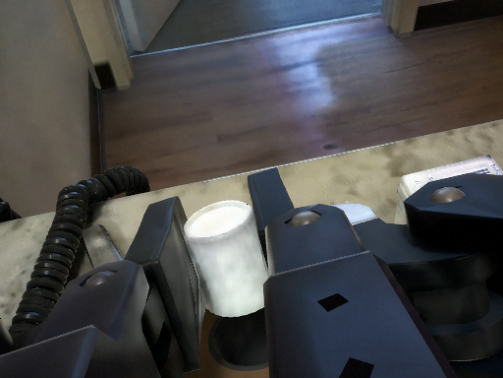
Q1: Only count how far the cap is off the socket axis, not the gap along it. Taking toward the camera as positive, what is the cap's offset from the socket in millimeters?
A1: -4.7 mm

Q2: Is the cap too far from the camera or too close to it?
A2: Too far from the camera, by 4.7 mm.

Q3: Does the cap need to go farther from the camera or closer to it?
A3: Closer to the camera, by 4.7 mm.

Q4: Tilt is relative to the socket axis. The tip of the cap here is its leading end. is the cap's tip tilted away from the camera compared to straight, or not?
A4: no

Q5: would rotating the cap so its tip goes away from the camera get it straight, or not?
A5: yes
